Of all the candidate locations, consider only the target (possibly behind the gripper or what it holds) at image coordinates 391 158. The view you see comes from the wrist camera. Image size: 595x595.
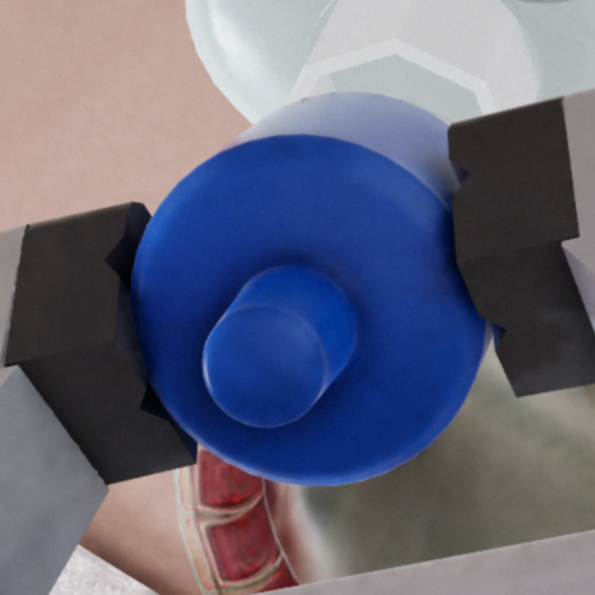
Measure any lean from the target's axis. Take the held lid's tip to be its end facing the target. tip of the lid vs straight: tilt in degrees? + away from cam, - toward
+12°

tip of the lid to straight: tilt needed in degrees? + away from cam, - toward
-12°

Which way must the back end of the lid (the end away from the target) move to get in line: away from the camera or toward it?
Away from the camera

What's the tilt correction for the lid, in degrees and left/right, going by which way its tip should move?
5° left

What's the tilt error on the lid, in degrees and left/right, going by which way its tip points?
5° right

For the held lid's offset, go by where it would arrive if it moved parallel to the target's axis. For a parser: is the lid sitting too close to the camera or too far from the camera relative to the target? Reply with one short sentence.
It is too far from the camera.

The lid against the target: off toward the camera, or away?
away

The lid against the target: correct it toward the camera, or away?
toward the camera
